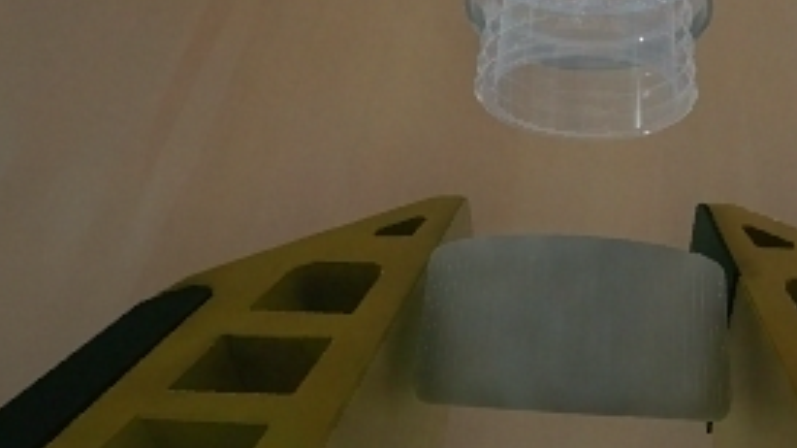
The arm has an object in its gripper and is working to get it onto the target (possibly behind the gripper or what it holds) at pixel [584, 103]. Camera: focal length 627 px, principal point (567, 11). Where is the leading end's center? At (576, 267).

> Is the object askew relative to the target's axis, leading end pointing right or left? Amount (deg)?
Right, 1°
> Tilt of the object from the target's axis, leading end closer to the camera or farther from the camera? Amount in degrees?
0°
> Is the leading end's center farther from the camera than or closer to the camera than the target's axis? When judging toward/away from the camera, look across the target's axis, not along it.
Farther
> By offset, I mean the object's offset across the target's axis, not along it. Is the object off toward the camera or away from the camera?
away from the camera
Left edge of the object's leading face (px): (433, 259)
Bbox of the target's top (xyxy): [473, 50, 697, 142]
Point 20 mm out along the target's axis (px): (579, 267)
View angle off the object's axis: 80°
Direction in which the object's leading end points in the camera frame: [0.05, -0.85, 0.53]
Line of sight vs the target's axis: 66°
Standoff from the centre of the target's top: 19 mm
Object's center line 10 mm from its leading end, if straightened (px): (573, 362)
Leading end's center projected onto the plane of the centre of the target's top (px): (581, 118)
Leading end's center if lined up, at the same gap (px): (579, 259)
